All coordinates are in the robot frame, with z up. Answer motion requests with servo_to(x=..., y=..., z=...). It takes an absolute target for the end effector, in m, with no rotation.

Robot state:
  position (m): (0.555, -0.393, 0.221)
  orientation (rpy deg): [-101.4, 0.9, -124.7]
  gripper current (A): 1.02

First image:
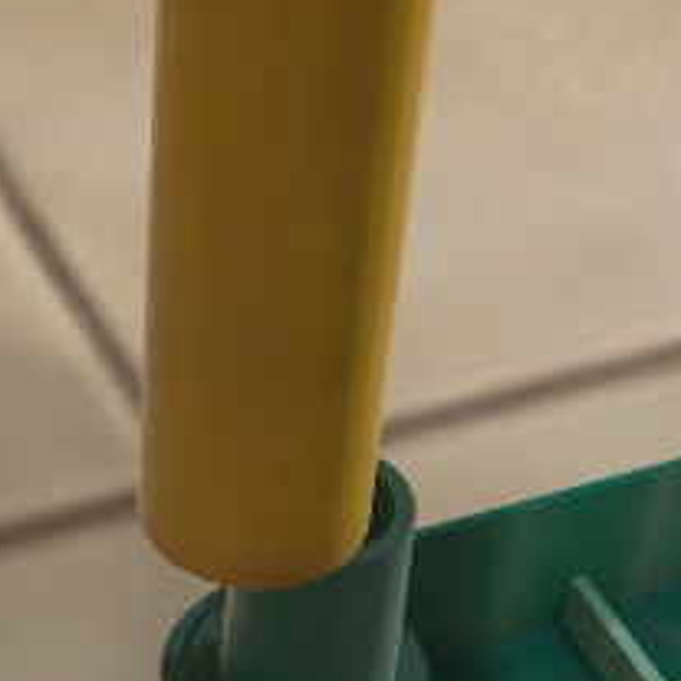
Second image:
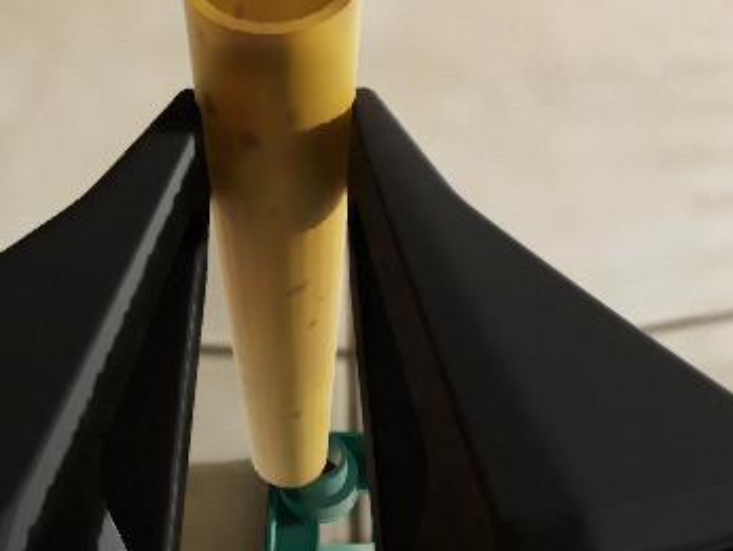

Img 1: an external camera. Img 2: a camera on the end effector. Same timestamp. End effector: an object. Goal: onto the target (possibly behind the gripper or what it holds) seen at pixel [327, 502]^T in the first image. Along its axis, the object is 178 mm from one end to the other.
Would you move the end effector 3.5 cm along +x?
servo_to(x=0.590, y=-0.393, z=0.221)

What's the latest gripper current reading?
1.02 A

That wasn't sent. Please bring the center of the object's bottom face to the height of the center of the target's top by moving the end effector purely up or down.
servo_to(x=0.555, y=-0.393, z=0.219)
